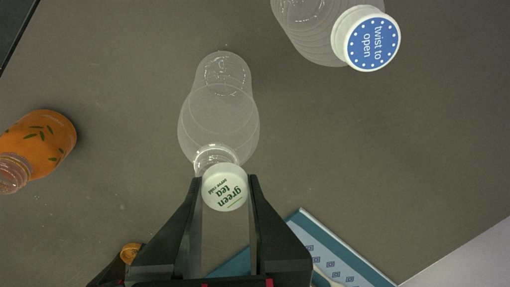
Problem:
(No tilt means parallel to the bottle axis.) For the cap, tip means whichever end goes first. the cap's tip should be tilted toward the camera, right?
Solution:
yes
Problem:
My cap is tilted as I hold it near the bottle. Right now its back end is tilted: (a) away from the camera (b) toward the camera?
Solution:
b
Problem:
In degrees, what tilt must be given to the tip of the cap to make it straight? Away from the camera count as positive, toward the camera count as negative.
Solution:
-5°
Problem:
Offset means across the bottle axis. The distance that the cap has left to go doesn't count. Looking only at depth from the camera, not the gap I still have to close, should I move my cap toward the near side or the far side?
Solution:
Toward the near side.
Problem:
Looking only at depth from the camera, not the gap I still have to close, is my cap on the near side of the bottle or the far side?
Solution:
It's on the far side.
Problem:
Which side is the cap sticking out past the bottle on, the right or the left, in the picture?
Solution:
right
